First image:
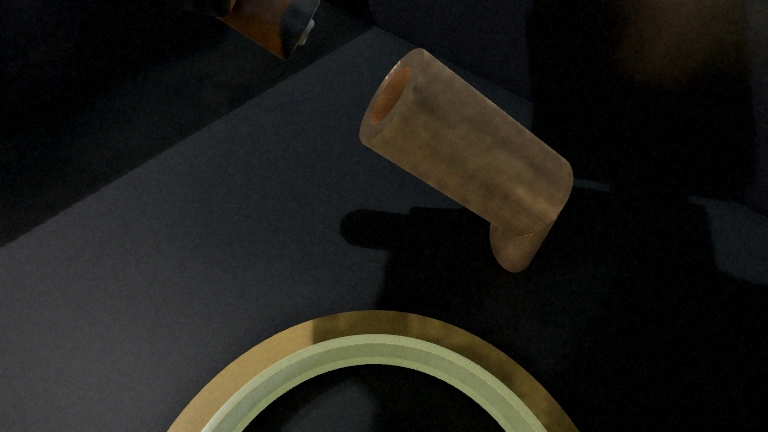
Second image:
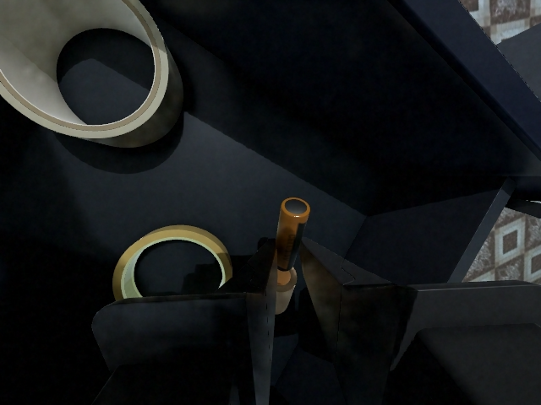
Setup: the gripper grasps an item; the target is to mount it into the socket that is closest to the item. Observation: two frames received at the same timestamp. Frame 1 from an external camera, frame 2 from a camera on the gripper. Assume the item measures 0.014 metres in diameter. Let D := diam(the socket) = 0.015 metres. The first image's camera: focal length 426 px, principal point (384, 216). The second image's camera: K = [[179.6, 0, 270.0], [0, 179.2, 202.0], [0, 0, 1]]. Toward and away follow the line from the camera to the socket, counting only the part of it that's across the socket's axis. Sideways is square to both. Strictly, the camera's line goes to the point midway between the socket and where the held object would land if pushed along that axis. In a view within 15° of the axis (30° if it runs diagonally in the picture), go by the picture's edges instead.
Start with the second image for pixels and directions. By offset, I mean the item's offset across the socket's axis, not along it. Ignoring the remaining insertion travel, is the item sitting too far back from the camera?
No.

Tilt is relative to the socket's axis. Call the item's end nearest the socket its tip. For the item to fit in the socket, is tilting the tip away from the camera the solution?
Yes
